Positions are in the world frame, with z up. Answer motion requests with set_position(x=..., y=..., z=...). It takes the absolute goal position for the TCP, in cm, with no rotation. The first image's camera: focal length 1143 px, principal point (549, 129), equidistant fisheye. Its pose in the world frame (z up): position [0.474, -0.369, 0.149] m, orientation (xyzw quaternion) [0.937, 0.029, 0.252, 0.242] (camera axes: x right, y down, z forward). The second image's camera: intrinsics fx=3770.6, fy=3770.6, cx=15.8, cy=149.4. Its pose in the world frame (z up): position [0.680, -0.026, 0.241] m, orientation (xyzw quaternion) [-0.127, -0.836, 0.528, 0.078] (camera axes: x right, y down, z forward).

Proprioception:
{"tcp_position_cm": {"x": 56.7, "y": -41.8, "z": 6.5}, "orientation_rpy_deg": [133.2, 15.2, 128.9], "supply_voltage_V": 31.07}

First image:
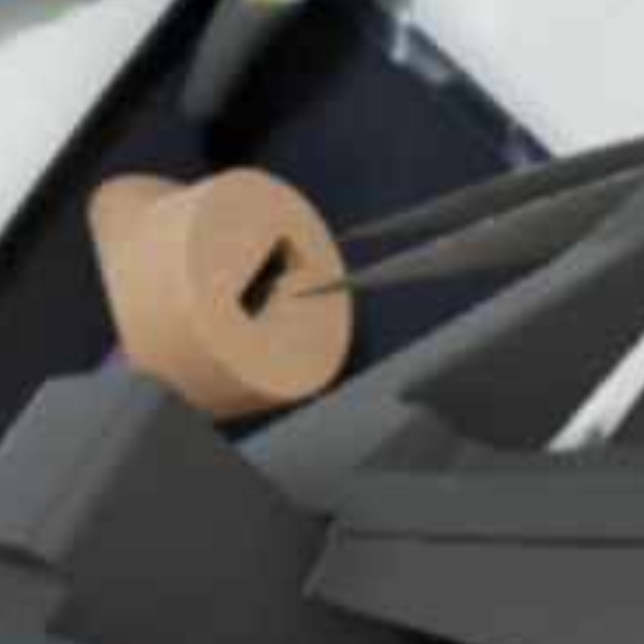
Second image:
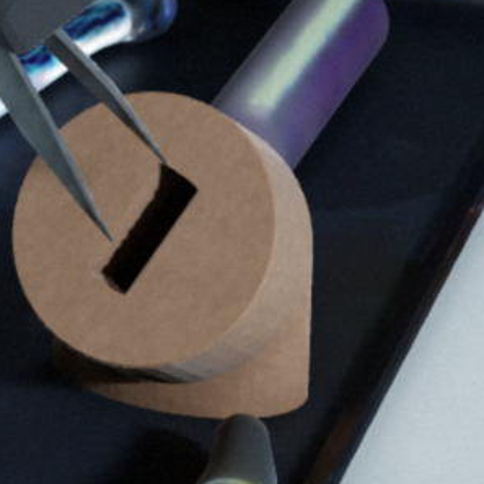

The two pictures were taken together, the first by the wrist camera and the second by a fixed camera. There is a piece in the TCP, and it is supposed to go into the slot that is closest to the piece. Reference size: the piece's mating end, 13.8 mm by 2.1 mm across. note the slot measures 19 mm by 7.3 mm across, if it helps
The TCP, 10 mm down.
set_position(x=56.7, y=-41.8, z=5.5)
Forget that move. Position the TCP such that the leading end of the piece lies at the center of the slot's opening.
set_position(x=56.4, y=-42.6, z=5.6)
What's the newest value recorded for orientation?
[133.2, 15.2, 128.9]
